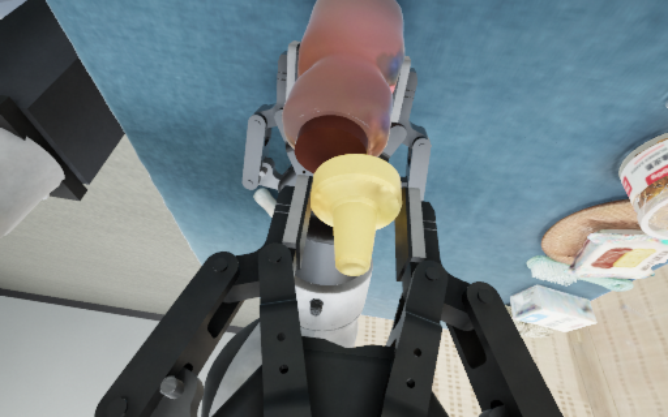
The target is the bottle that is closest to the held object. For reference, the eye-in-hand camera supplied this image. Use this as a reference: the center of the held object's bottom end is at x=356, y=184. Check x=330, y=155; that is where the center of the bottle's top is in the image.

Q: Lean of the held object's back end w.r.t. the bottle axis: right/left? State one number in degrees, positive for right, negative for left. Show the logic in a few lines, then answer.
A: Leading end at x=356, y=184
30 mm back along its center line: x=353, y=238
If it were straight, that would be at x=349, y=239
The difference has a component of 3.6 px right
At about 2.35 px/mm, that's 3.6 / 2.35 = 1.5 mm
Its back end leans asin(1.5 / 30) = 3° that way, so its leading end points left
Answer: +3
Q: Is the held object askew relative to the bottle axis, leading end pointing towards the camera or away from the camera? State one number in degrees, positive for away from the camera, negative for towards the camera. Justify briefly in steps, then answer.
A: Leading end at x=356, y=184
30 mm back along its center line: x=353, y=238
If it were straight, that would be at x=349, y=239
The difference has a component of 0.8 px towards the camera
At about 1.18 px/mm, that's 0.8 / 1.18 = 0.7 mm
Its back end leans asin(0.7 / 30) = 1° that way, so its leading end points away from the camera
Answer: +1
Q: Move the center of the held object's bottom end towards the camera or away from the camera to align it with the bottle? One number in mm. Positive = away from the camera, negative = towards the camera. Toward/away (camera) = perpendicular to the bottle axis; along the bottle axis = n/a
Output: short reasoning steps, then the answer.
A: Leading end at x=356, y=184, bottle at x=330, y=155
Gap along the axis ≈ 14.6 mm
Pushed straight on, it lands at x=359, y=162
Its miss has a component of 1.5 px away from the camera
Scale that way ≈ 1.38 px/mm
Offset = 1.5 / 1.38 = 1.1 mm
Answer: -1.1
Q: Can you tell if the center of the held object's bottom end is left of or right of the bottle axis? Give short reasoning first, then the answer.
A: Leading end at x=356, y=184, bottle at x=330, y=155
Gap along the axis ≈ 14.6 mm
Pushed straight on, it lands at x=359, y=162
Its miss has a component of 29.6 px right
Scale that way ≈ 2.01 px/mm
Offset = 29.6 / 2.01 = 14.7 mm
Answer: Right
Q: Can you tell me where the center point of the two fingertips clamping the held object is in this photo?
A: x=355, y=202
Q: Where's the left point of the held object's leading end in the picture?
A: x=312, y=179
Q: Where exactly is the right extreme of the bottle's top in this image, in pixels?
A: x=367, y=161
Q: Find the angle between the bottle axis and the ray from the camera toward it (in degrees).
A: 47
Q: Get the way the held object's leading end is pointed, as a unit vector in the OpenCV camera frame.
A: [0.08, -0.81, 0.58]
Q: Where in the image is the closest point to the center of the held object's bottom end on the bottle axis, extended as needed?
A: x=326, y=178
